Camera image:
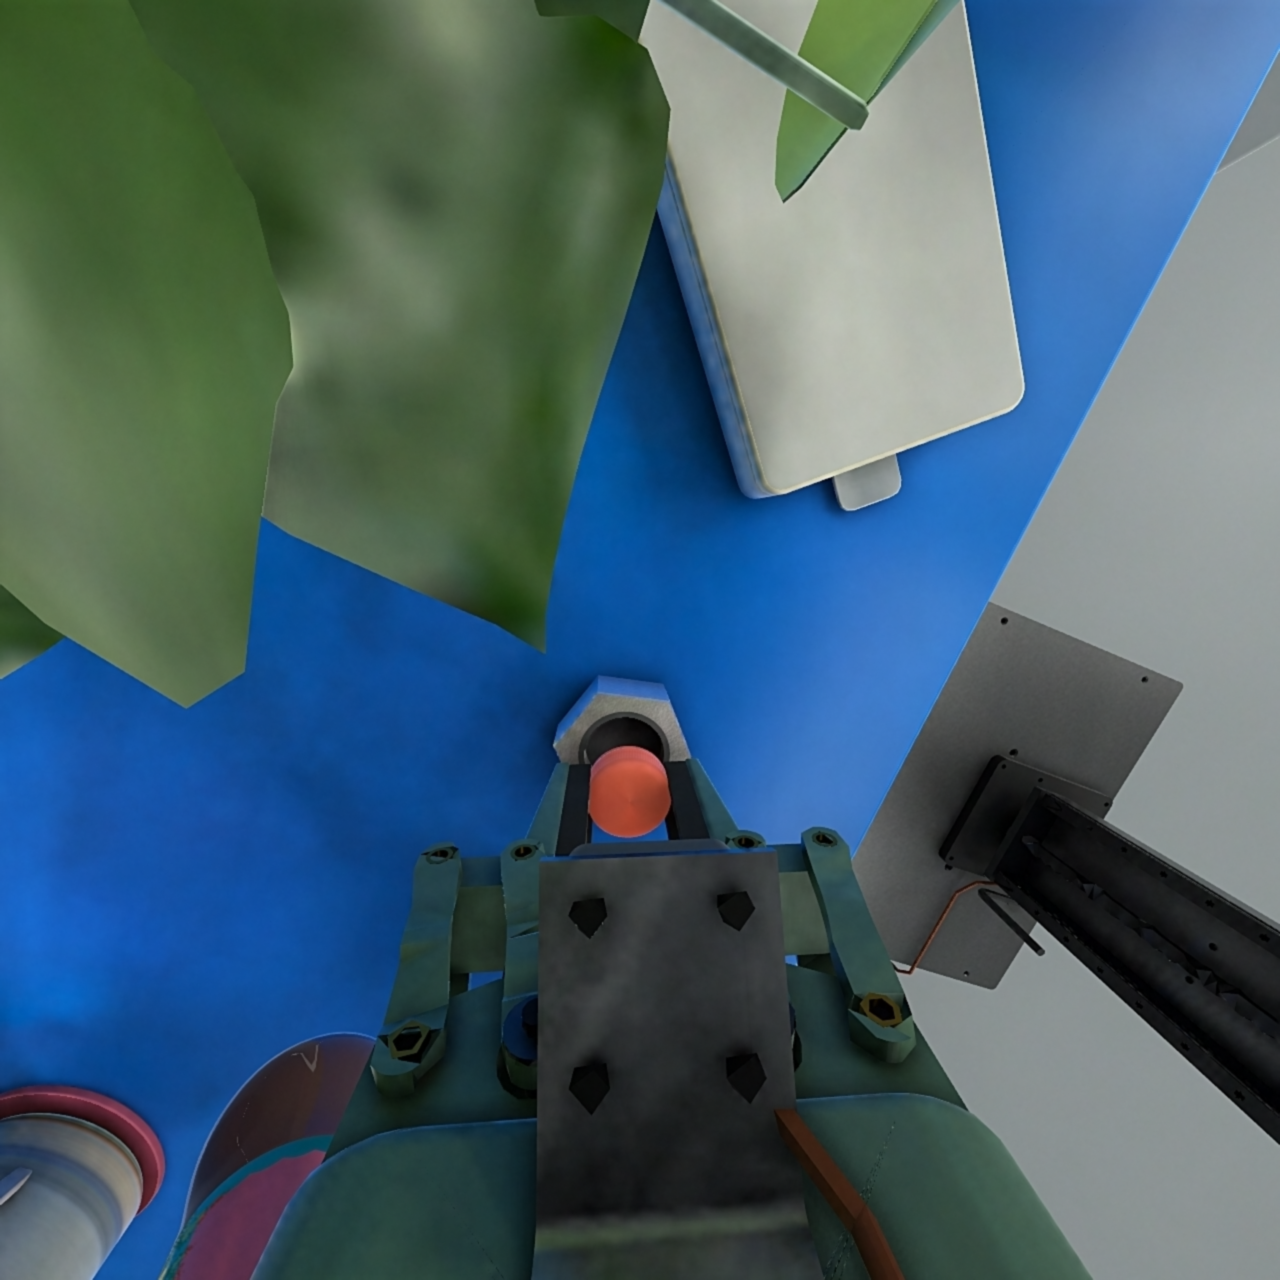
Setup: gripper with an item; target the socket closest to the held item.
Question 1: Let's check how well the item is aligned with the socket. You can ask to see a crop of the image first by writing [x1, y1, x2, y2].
[540, 670, 730, 860]
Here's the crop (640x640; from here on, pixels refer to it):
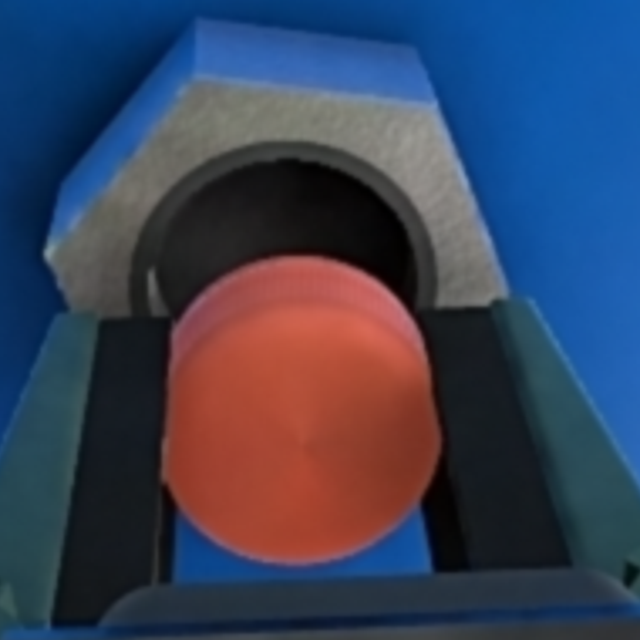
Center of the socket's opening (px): (284, 286)
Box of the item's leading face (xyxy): [163, 251, 423, 490]
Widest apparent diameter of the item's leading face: 262 px
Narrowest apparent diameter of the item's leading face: 239 px
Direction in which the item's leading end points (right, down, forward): [-0.08, -0.20, 0.98]
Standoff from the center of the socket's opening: 11.3 mm
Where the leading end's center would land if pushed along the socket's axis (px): (289, 323)
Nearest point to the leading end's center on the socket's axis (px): (287, 333)
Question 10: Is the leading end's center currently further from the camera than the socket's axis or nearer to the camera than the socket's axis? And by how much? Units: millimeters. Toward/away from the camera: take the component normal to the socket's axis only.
4.5 mm further
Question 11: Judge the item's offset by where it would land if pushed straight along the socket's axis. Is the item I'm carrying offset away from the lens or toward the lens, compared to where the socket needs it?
It's offset away from the lens.
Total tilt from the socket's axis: 1.3 degrees
